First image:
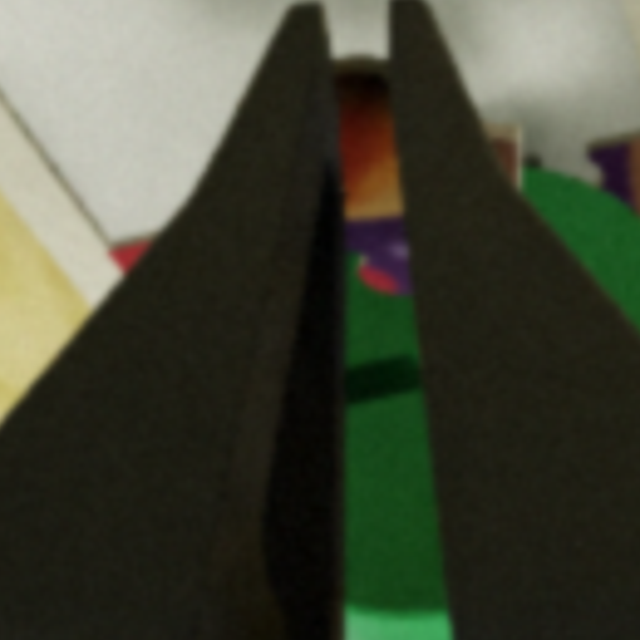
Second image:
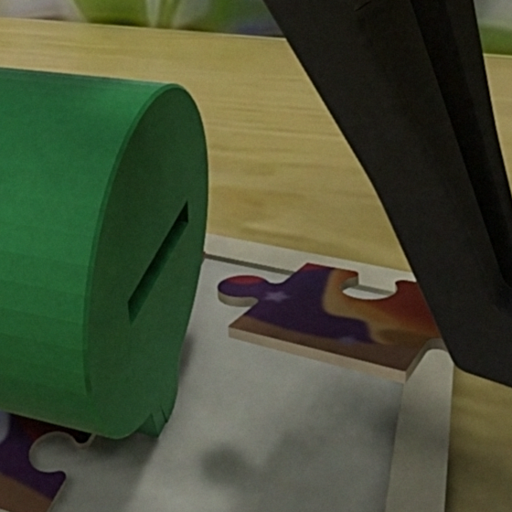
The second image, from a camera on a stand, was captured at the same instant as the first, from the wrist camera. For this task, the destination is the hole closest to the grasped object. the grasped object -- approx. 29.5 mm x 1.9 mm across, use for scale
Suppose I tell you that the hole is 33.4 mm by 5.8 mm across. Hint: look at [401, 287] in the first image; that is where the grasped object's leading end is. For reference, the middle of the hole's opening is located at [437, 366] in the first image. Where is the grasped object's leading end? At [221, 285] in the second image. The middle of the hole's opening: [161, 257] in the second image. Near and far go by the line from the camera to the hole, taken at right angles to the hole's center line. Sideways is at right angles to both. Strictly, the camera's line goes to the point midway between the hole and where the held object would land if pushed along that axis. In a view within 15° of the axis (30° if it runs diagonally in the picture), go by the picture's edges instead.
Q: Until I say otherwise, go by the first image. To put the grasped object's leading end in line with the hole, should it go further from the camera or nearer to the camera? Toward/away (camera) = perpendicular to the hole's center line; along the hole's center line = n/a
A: Nearer
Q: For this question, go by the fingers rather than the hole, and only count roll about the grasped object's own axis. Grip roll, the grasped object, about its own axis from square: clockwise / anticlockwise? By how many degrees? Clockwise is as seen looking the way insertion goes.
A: Clockwise, 11°
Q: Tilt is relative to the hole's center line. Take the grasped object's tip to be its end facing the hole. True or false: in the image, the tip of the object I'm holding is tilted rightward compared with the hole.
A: False
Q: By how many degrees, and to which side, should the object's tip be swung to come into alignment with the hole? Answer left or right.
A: 10 degrees, right
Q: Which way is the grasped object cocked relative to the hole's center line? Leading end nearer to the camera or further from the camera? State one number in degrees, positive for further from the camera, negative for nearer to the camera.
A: 16
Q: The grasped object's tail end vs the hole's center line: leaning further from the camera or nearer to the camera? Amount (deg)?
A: Nearer, 16°
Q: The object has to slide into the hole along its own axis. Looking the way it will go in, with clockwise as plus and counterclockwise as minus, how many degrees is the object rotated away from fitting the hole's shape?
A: +13°
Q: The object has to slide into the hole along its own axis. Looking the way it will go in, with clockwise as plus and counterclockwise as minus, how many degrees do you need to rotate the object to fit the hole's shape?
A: -13°
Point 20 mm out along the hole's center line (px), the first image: [382, 279]
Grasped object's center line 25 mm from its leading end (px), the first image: [385, 190]
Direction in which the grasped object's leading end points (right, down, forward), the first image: [0.13, 0.54, 0.83]
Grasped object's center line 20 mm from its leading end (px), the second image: [319, 306]
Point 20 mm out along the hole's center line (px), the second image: [265, 275]
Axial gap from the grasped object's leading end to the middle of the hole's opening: 11.6 mm
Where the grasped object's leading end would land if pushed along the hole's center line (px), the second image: [163, 275]
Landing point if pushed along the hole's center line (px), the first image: [432, 337]
